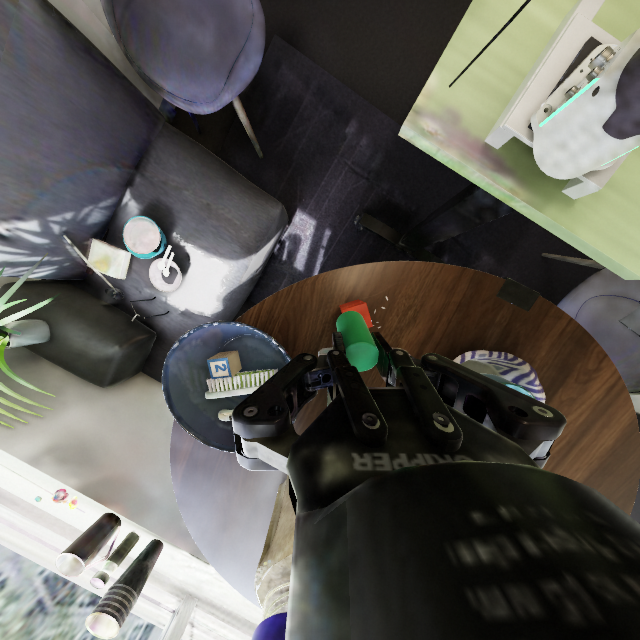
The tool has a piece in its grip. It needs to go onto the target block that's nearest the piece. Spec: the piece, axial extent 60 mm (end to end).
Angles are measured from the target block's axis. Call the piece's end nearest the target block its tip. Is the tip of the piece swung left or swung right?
It's swung left.
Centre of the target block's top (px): [357, 318]
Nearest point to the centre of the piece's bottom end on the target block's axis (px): [359, 321]

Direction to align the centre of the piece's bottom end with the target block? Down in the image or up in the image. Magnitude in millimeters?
Up, 2.1 mm
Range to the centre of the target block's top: 22.0 cm
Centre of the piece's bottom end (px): [350, 322]
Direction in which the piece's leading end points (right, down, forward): [0.00, -0.45, 0.89]
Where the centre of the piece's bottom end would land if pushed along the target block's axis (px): [348, 320]

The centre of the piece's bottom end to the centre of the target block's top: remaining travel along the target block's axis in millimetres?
Can't tell exactly when looking along the axis: probably 14 to 37 mm. A look from the side would settle it.
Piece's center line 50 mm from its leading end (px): [358, 351]
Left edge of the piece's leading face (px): [336, 323]
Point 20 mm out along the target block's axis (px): [360, 321]

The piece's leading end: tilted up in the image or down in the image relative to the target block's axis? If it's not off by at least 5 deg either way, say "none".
Up

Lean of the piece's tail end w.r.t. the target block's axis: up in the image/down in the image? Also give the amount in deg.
Down, 17 deg
